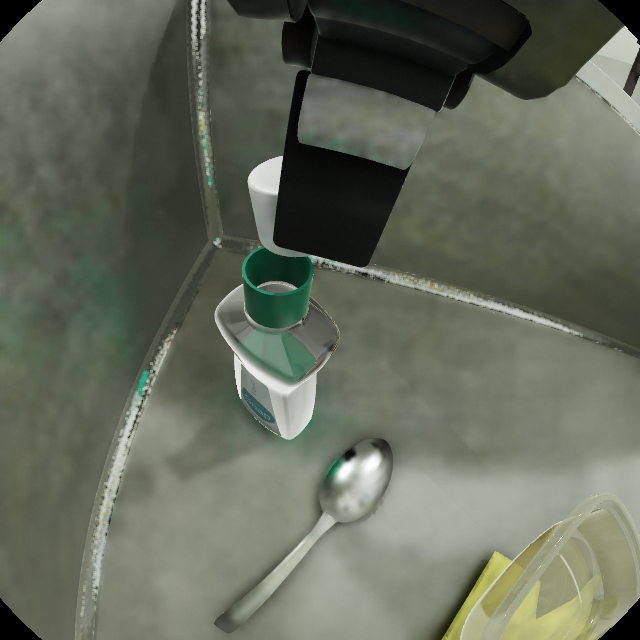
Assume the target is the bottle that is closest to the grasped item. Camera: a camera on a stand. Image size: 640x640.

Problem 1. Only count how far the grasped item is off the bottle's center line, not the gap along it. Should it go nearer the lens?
Yes
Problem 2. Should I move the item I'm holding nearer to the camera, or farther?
I should move it nearer.
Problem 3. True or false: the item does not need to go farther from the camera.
True
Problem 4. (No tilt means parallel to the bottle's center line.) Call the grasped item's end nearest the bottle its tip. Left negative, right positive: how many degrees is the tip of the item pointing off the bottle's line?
10°
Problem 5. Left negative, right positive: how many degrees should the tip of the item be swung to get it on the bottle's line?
-10°
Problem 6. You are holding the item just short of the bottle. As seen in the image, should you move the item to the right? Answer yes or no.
No
